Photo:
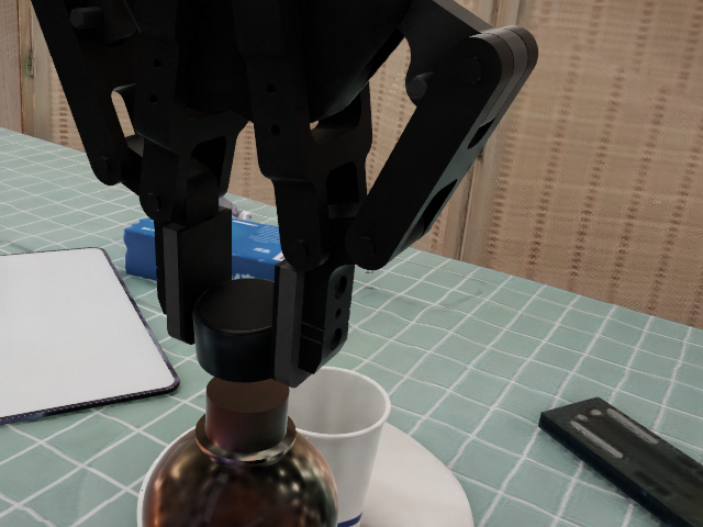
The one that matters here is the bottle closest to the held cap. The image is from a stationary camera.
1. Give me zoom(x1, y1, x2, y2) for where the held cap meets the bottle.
zoom(200, 270, 370, 440)
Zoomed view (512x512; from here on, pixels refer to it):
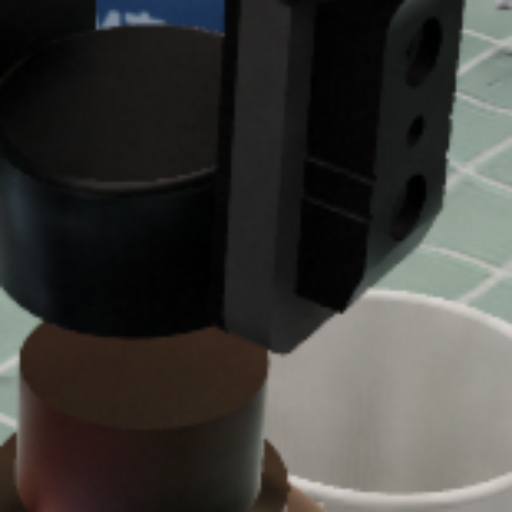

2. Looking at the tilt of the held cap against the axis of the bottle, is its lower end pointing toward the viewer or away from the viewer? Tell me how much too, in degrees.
Away, 8 deg

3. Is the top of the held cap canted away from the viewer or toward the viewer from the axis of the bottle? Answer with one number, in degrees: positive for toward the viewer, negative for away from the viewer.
+8
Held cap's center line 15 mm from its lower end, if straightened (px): (153,102)
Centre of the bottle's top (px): (145,358)
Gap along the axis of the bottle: 13.8 mm
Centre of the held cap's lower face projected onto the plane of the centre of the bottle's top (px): (141,359)

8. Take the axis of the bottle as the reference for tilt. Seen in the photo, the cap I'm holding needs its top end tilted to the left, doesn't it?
No

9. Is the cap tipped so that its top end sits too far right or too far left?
left
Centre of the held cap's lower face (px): (147,239)
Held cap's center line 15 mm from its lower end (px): (139,113)
